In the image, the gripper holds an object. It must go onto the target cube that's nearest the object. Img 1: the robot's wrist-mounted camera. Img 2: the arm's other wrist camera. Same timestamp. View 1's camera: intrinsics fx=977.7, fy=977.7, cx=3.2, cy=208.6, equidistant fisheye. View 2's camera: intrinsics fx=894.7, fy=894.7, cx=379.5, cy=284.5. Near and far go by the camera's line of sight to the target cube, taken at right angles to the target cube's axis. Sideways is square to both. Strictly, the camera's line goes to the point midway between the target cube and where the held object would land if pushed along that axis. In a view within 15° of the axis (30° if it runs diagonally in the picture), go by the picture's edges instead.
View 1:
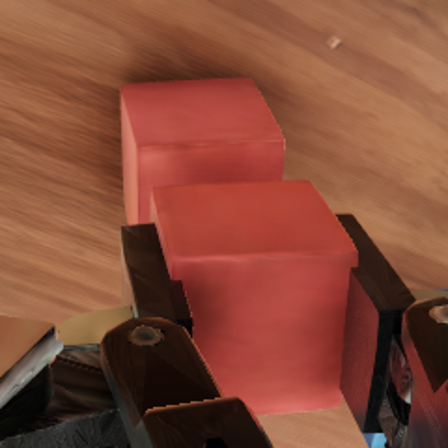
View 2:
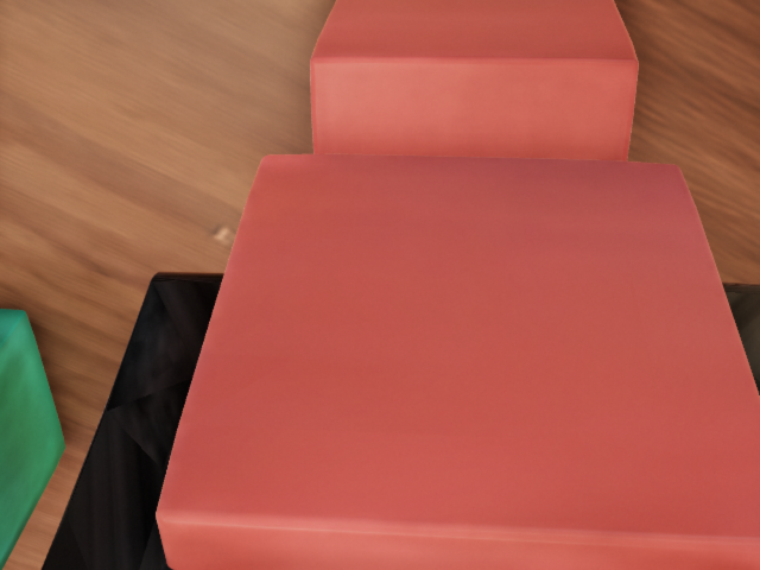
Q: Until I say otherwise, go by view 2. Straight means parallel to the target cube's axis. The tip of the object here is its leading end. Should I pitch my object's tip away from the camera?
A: Yes.
